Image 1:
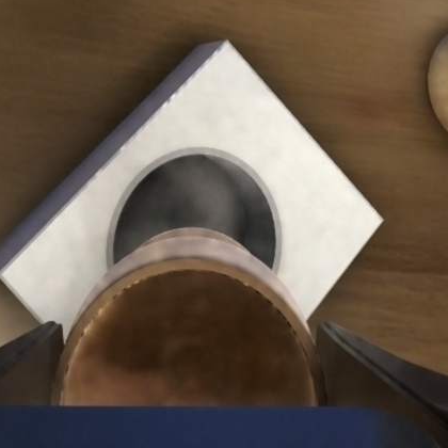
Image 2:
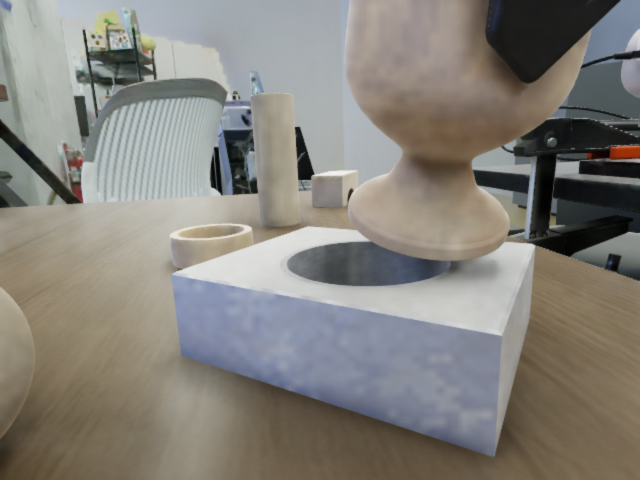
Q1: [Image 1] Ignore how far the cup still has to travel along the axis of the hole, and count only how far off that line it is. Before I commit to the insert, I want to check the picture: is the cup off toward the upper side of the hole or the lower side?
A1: It's off toward the lower side in the picture.
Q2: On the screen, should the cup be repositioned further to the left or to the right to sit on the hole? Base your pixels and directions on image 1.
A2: It should be repositioned further to the right.
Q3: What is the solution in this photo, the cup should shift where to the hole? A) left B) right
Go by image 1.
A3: B
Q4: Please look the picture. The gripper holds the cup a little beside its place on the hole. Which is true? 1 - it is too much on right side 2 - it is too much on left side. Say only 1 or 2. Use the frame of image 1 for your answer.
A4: 2
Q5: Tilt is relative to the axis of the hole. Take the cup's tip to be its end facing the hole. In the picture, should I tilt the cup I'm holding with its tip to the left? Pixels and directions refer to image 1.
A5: Yes
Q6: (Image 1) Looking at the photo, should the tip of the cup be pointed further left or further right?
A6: It should be pointed further left.
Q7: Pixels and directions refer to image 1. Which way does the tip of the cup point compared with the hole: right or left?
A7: Right
